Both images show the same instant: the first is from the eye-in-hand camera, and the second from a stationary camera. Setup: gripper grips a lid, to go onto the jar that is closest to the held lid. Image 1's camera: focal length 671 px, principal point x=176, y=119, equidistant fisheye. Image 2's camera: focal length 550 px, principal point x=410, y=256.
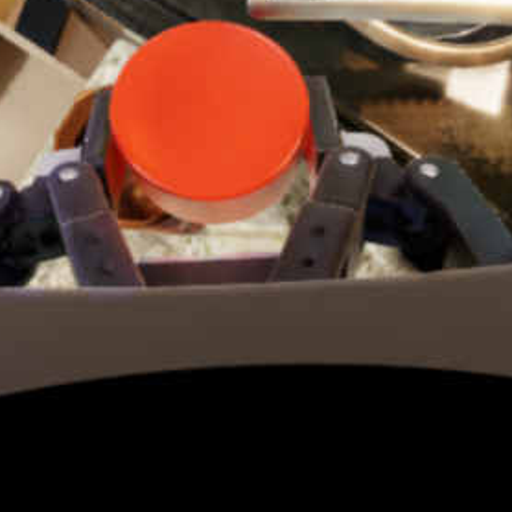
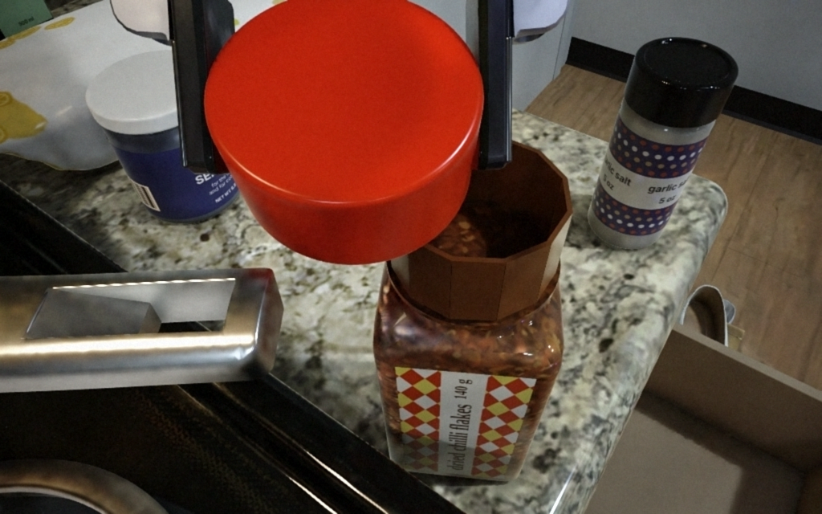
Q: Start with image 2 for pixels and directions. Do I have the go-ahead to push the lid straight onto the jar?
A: No. Swing the lid's tail end 16 deg away from the camera, pivoting on its leading end. Shift the lid 30.7 mm right and 3.4 mm away from the camera. Then slide it straight on.
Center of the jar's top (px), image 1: x=122, y=156
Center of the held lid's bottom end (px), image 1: x=214, y=140
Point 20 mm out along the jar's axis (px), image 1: x=112, y=153
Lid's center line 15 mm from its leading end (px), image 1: x=211, y=123
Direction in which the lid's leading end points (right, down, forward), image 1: [0.11, 0.37, 0.92]
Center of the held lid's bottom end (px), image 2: x=356, y=165
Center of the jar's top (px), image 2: x=478, y=191
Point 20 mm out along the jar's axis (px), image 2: x=483, y=130
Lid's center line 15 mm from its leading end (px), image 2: x=350, y=127
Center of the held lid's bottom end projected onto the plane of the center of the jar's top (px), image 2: x=361, y=203
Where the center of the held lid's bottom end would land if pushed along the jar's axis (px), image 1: x=215, y=143

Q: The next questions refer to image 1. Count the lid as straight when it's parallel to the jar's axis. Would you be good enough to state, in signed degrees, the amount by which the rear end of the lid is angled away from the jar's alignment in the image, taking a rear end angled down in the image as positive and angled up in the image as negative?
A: -16°

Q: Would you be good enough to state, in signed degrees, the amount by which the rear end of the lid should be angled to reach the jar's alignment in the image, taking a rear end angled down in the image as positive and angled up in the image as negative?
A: +16°
